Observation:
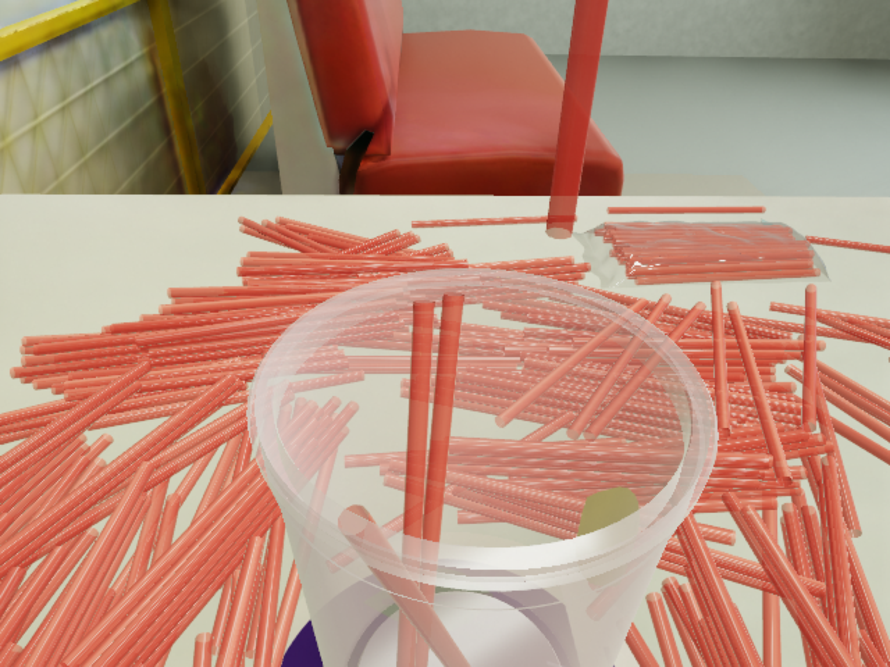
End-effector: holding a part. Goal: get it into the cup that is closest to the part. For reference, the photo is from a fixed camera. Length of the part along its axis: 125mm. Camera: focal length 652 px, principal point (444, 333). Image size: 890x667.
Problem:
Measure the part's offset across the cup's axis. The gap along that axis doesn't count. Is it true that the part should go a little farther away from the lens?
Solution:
No

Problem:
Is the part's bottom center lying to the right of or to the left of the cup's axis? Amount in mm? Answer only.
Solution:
13.0 mm right
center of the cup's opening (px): (480, 376)
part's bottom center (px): (558, 233)
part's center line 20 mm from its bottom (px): (572, 138)
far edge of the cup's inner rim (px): (497, 276)
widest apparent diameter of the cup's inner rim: 421 px
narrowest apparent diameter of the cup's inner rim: 269 px
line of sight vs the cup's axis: 51.6 degrees
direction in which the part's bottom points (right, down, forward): [-0.03, 0.82, 0.58]
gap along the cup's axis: 23.9 mm
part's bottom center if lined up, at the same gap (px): (487, 275)
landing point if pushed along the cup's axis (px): (546, 327)
